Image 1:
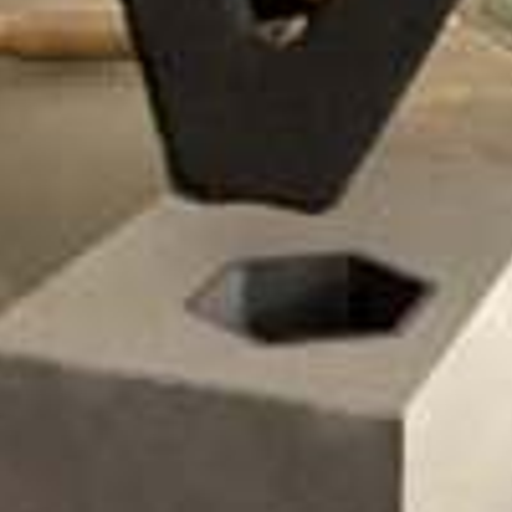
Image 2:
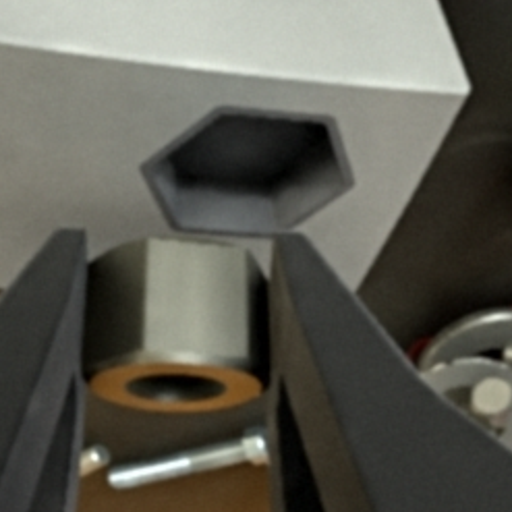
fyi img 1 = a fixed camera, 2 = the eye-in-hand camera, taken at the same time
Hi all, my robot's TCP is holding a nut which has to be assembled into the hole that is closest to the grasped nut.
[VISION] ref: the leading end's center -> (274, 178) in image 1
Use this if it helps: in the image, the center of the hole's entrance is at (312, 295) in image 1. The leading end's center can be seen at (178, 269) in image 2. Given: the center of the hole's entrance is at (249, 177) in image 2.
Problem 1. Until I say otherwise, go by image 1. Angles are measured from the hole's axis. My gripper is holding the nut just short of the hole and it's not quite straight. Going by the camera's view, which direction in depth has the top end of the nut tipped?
Away from the camera

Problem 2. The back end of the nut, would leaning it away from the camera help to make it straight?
No

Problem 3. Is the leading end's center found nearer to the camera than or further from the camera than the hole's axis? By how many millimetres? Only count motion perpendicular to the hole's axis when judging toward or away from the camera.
9 mm further

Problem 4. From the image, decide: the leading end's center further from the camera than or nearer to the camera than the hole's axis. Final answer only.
further

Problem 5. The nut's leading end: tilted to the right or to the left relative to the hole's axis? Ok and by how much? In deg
11° right
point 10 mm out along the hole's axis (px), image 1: (308, 190)
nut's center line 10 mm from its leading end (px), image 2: (176, 358)
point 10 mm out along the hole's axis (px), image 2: (260, 252)
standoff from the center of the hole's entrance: 8 mm
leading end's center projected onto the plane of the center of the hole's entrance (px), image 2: (173, 207)
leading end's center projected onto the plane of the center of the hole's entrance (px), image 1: (278, 261)

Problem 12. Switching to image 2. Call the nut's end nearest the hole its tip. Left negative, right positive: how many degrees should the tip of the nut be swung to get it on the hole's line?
-5°
